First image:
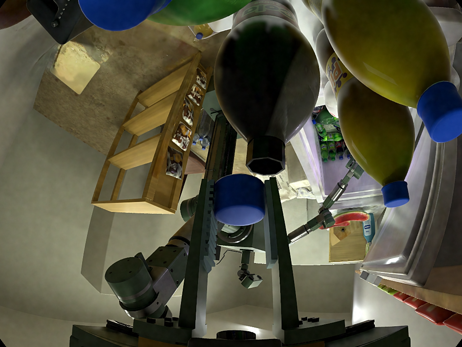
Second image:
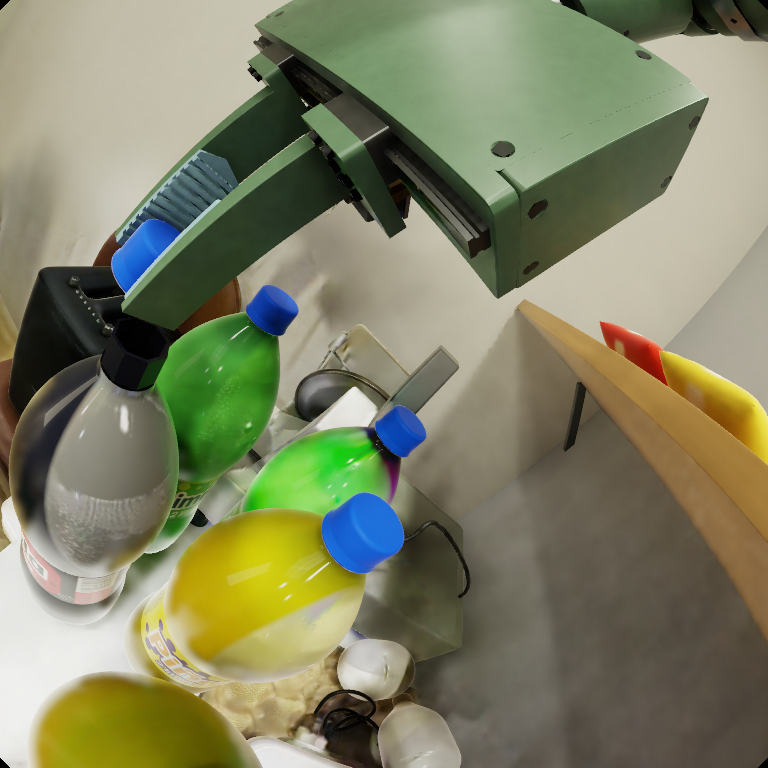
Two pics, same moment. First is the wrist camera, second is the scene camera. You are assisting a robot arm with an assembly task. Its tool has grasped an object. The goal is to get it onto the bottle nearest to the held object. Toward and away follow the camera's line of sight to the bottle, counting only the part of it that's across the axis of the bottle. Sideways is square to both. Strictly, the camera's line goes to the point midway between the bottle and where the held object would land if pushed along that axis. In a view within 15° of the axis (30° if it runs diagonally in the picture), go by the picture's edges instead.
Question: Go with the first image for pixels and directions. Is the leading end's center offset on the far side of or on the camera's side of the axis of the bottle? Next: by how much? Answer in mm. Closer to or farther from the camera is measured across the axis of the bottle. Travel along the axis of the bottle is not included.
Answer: far side, 2.3 mm
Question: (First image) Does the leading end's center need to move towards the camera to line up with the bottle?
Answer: yes
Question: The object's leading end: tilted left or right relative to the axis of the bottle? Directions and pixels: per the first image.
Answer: left
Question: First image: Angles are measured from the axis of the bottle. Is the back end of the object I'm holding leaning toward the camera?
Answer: Yes.
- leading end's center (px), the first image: x=239, y=189
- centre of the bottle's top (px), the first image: x=265, y=167
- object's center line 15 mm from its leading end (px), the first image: x=239, y=211
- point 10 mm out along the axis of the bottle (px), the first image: x=264, y=181
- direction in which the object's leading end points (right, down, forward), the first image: [0.01, -0.79, 0.62]
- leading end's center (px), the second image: x=144, y=279
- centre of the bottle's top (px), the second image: x=141, y=338
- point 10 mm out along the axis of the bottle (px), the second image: x=151, y=318
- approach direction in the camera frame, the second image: [-0.67, 0.65, 0.35]
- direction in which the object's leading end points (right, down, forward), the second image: [-0.82, 0.54, 0.20]
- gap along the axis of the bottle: 15.5 mm
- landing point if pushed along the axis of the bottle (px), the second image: x=129, y=310
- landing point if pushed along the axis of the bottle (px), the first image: x=241, y=167
